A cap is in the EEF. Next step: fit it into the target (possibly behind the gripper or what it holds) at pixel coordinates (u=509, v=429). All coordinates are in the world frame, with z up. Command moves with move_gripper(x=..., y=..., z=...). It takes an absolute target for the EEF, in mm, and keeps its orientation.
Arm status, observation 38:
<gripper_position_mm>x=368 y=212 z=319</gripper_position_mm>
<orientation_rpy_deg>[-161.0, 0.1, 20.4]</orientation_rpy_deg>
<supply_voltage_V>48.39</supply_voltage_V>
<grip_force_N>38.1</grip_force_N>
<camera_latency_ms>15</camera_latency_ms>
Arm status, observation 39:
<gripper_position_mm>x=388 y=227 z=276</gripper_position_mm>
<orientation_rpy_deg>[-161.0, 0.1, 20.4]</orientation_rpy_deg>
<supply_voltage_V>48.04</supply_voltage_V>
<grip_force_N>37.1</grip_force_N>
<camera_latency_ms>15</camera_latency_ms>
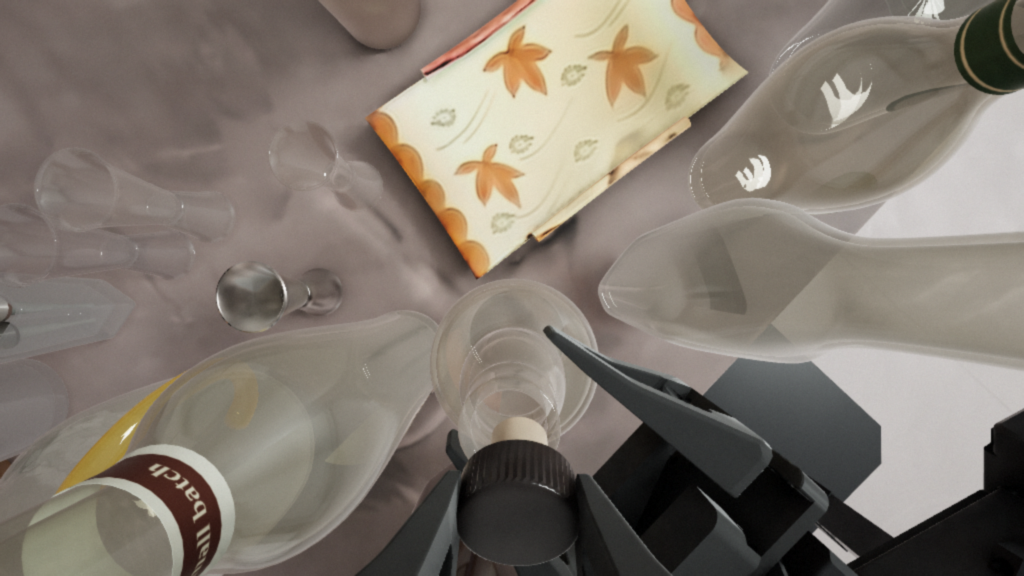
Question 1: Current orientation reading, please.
[-161.0, 0.1, 20.4]
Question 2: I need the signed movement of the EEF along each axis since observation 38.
x=20 y=15 z=-43
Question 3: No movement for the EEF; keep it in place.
move_gripper(x=388, y=227, z=276)
